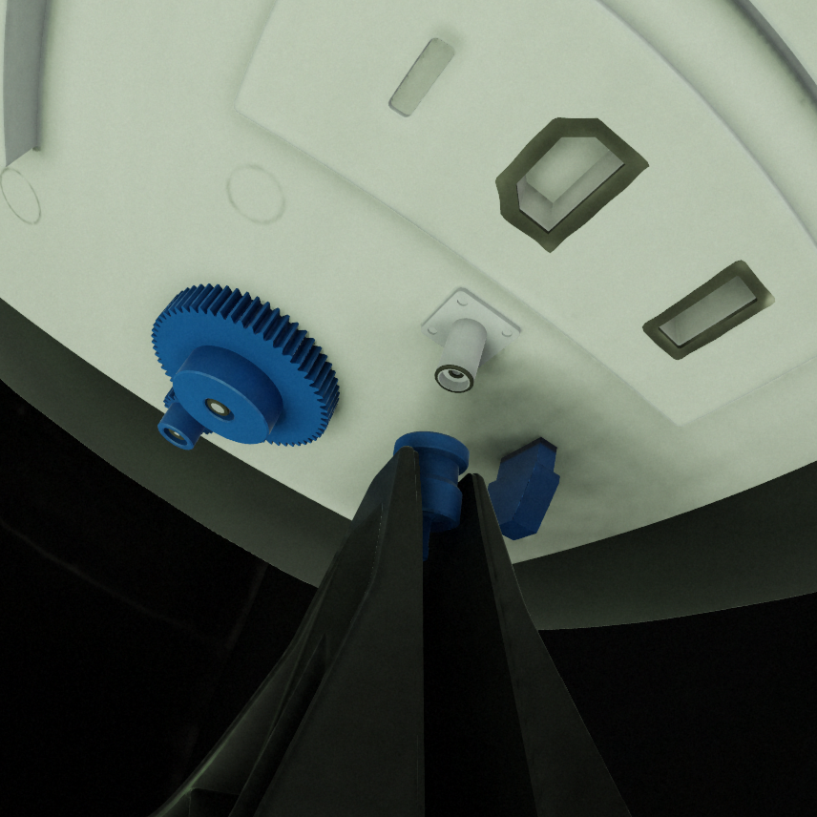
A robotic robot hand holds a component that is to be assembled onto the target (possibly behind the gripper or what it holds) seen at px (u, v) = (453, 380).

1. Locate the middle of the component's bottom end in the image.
(432, 448)

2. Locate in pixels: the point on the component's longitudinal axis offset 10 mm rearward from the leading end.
(425, 495)

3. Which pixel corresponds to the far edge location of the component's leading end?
(427, 463)

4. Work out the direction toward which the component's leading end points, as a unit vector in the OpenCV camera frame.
[0.13, -0.83, 0.55]

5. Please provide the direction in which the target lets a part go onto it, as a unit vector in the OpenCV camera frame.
[0.26, -0.74, 0.61]

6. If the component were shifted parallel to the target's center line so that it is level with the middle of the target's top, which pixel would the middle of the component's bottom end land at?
(450, 391)

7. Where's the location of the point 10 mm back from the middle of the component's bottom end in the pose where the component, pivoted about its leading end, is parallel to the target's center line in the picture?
(418, 491)

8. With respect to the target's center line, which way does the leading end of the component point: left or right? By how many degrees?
left, 9°

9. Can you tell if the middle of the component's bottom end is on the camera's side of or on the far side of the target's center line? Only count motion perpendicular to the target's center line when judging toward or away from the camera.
far side

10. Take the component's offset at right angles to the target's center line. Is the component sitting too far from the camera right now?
Yes

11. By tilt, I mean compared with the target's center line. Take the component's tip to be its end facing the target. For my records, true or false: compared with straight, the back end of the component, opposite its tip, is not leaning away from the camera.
False

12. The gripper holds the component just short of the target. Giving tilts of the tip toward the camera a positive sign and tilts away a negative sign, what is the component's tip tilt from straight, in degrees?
+5°

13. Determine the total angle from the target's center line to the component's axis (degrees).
10°
